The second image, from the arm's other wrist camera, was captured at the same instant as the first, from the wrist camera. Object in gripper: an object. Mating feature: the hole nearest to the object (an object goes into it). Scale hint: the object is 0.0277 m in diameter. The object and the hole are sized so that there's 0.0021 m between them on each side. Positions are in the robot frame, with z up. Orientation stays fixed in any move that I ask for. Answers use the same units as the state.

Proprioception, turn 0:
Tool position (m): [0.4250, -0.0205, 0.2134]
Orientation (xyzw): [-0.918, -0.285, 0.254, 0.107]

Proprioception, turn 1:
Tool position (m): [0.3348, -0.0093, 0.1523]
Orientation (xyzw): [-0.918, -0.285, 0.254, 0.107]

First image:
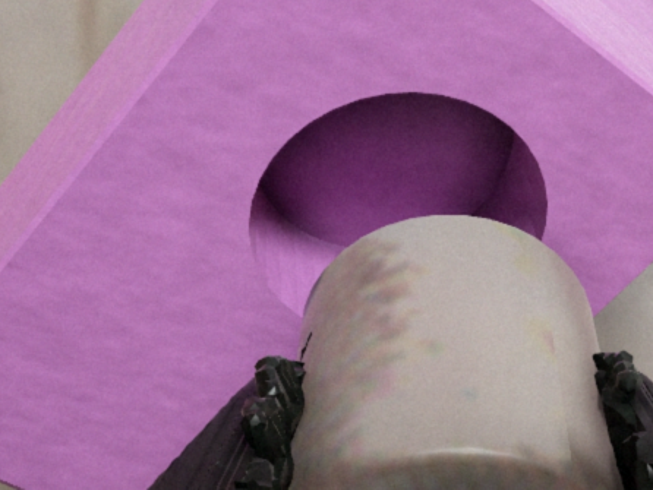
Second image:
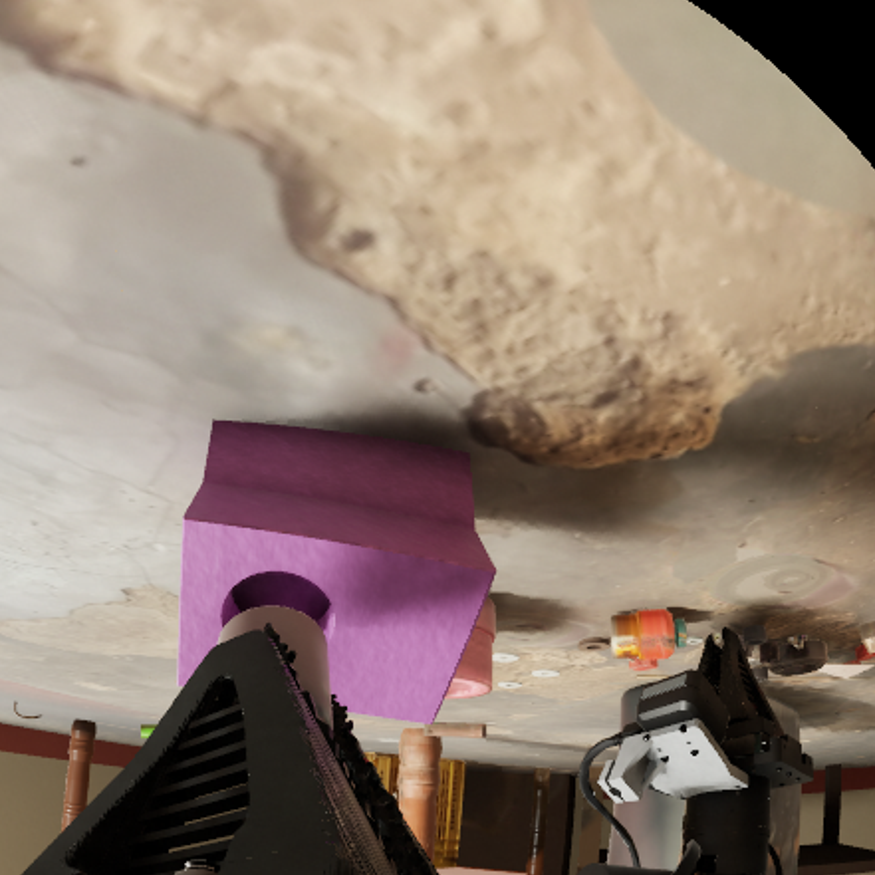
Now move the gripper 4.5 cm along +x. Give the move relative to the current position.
[0.0450, 0.0000, 0.0000]
